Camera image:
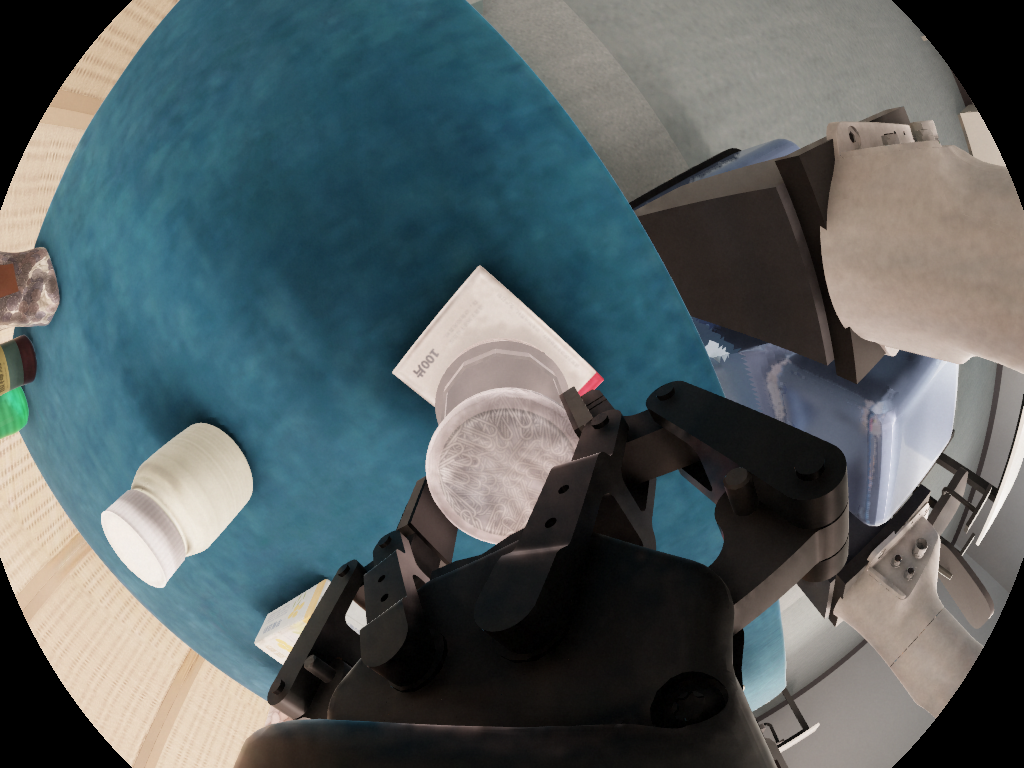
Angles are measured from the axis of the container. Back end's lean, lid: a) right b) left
b

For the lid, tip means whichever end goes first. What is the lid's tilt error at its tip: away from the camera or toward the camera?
The tip is off by 9° away from the camera.

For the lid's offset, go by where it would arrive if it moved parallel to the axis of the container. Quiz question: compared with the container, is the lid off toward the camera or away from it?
Away from it

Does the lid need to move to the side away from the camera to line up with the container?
No
